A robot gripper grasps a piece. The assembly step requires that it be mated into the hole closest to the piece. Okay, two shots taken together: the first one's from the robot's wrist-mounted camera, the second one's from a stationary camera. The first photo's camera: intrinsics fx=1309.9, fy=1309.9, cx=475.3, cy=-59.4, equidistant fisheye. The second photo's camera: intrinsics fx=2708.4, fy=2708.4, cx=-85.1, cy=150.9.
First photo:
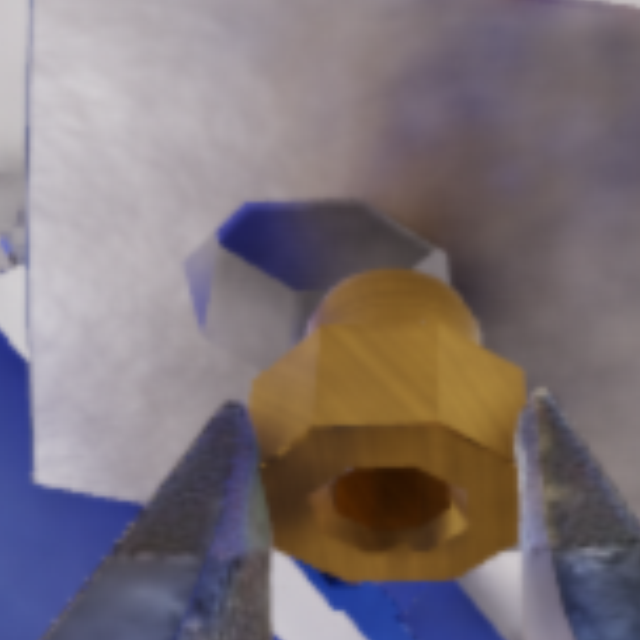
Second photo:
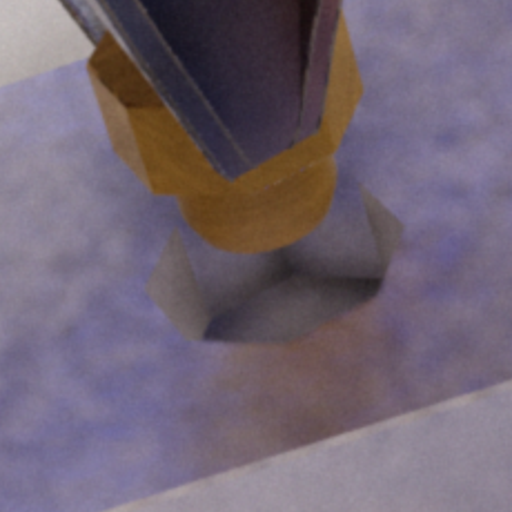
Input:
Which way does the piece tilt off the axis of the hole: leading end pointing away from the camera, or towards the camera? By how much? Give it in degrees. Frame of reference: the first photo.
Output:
1° towards
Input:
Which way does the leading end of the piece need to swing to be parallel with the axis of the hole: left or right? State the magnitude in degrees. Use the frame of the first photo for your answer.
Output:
0°
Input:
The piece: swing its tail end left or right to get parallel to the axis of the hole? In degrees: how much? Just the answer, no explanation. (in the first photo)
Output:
0°
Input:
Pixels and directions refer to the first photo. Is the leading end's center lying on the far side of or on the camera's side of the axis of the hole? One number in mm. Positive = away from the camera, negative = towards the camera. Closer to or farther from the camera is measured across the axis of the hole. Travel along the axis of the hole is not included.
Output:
+2
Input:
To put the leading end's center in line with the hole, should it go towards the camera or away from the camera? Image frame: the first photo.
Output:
towards
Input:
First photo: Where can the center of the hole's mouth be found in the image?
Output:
[319, 298]
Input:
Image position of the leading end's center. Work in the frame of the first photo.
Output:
[393, 317]
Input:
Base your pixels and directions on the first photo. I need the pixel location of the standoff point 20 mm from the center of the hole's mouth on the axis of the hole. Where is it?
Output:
[304, 469]
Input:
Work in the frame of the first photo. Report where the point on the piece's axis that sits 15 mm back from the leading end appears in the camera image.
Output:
[391, 445]
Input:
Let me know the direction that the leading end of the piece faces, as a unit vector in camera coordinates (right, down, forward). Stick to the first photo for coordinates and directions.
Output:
[-0.03, -0.51, 0.86]
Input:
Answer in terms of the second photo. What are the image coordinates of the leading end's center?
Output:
[264, 210]
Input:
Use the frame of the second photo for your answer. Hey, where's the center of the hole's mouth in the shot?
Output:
[273, 257]
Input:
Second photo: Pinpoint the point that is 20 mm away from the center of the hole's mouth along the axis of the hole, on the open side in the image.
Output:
[220, 96]
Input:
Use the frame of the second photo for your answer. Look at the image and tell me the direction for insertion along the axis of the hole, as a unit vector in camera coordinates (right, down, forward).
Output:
[0.32, 0.77, 0.55]
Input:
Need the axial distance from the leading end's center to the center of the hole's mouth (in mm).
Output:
0
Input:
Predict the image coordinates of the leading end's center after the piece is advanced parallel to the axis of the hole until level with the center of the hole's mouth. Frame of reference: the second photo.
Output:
[265, 214]
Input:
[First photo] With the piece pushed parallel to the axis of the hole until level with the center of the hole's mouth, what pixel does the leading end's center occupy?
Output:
[394, 314]
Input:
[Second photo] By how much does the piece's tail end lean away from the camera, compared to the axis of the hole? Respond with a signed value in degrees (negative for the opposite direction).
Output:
+1
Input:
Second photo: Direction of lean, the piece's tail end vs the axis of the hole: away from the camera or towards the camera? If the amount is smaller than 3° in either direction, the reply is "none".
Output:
none
